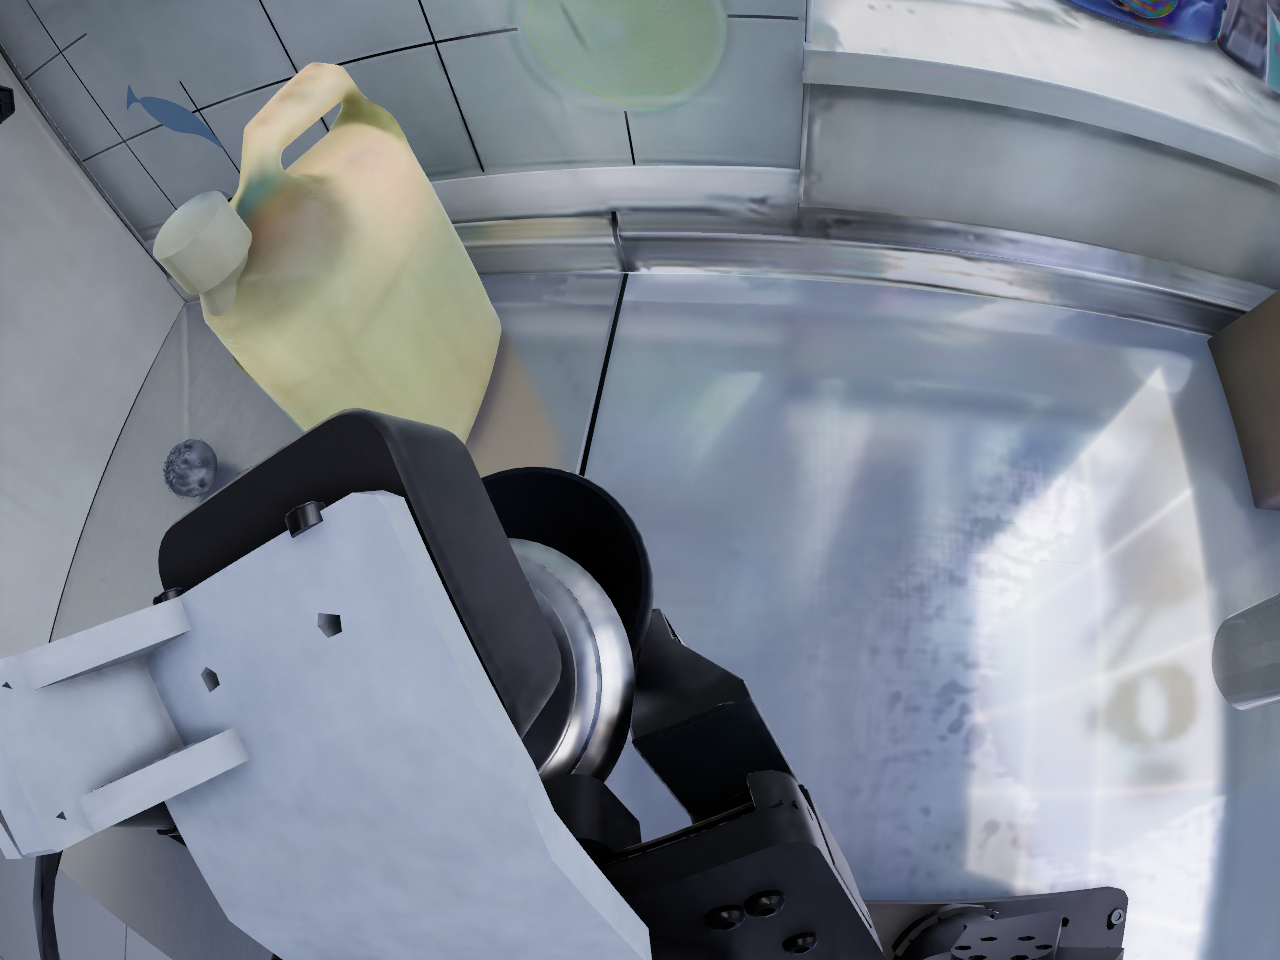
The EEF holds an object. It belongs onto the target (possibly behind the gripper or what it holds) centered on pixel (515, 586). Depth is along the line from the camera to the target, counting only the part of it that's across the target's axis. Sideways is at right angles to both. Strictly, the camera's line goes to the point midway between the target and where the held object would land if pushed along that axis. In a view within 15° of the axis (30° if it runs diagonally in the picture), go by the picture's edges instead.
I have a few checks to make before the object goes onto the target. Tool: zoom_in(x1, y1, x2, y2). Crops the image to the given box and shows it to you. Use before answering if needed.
zoom_in(30, 210, 780, 960)
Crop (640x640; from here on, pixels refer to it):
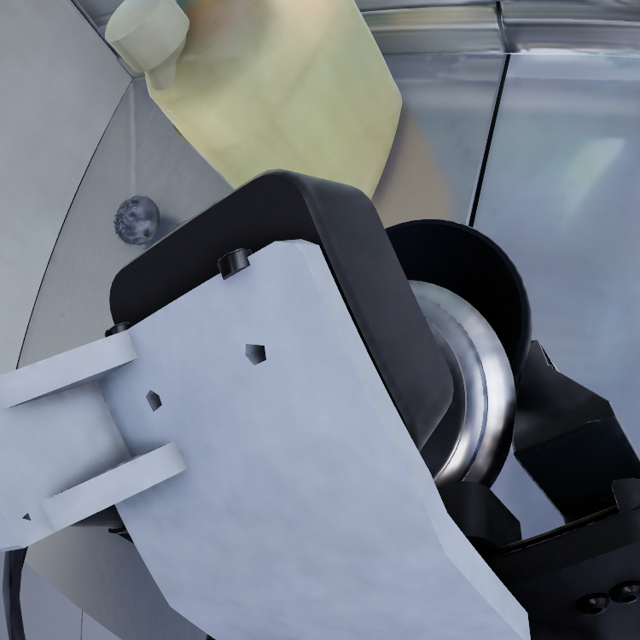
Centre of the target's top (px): [414, 321]
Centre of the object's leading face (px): [391, 406]
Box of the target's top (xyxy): [312, 216, 530, 437]
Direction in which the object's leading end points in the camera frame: [0.28, 0.37, 0.89]
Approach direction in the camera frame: [0.14, 0.43, 0.89]
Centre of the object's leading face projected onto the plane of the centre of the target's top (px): [402, 410]

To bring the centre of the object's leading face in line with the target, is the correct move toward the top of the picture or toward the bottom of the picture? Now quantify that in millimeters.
Up, 21.6 mm

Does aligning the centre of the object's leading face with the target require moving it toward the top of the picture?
Yes

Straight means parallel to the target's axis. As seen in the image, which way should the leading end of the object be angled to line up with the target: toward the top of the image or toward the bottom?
bottom

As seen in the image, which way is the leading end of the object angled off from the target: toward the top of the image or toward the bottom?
top

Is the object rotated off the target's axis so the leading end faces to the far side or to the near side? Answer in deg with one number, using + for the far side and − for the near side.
-6

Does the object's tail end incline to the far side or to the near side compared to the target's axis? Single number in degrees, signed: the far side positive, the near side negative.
6
